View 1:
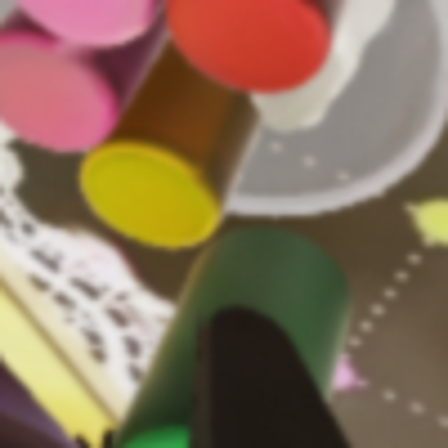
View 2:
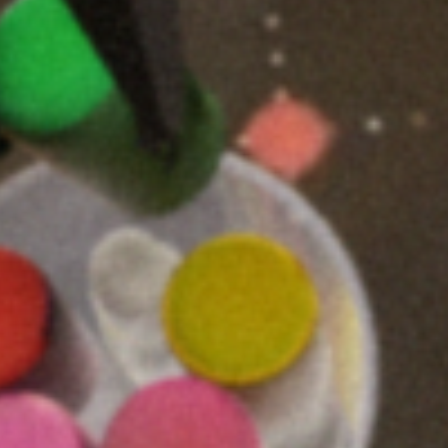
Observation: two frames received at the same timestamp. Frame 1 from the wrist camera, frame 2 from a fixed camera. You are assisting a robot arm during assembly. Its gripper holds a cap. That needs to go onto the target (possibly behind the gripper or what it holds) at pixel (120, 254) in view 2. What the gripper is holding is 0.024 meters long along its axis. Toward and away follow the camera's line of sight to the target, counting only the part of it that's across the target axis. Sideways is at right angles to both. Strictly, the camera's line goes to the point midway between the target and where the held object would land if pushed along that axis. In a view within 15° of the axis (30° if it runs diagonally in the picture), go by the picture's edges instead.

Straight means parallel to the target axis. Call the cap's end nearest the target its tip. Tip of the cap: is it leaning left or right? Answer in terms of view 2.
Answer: Right.
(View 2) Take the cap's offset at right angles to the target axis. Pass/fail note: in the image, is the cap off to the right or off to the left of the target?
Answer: Off to the right
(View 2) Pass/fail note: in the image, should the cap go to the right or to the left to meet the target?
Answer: To the left
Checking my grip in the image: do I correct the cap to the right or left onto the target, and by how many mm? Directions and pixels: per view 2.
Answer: Left, 8.7 mm
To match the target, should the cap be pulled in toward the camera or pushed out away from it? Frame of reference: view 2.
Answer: Pulled in
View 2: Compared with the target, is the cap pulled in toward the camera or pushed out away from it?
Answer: Pushed out
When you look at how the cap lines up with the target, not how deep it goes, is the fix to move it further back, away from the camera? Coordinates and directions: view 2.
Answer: No
